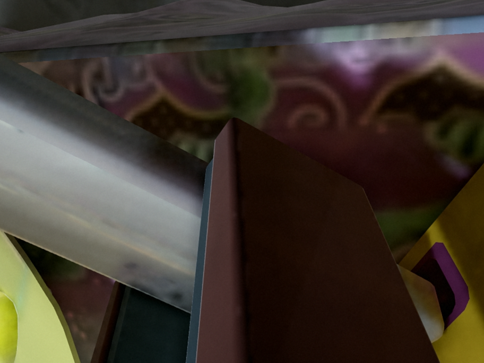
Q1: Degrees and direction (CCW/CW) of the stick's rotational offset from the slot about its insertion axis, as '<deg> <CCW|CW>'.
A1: 9 CW

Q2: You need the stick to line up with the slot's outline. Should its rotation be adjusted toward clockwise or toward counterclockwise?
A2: It should be adjusted toward counterclockwise.

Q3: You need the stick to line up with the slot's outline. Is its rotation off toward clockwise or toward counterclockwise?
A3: It's off toward clockwise.

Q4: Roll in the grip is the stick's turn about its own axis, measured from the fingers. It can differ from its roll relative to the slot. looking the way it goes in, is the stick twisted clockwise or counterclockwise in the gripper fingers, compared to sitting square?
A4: clockwise

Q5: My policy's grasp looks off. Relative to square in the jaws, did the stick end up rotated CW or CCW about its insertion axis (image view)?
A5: CW

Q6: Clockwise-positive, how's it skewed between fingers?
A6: +5°

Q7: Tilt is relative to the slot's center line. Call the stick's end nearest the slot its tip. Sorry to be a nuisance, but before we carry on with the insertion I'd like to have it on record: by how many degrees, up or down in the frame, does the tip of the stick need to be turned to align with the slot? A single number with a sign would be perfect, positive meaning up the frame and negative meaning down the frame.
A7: +6°

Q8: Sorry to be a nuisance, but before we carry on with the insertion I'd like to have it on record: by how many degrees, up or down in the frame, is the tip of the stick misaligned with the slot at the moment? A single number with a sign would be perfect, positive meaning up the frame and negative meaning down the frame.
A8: -6°

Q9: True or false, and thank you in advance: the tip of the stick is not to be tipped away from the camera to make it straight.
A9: True

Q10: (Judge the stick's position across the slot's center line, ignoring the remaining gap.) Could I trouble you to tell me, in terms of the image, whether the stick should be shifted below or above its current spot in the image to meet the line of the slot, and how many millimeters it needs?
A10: Above, 2 mm

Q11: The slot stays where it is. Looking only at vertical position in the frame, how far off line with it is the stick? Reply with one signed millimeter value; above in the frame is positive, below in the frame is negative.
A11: -2 mm

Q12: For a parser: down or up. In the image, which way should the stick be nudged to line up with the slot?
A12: up

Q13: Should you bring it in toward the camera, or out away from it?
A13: Out away from it
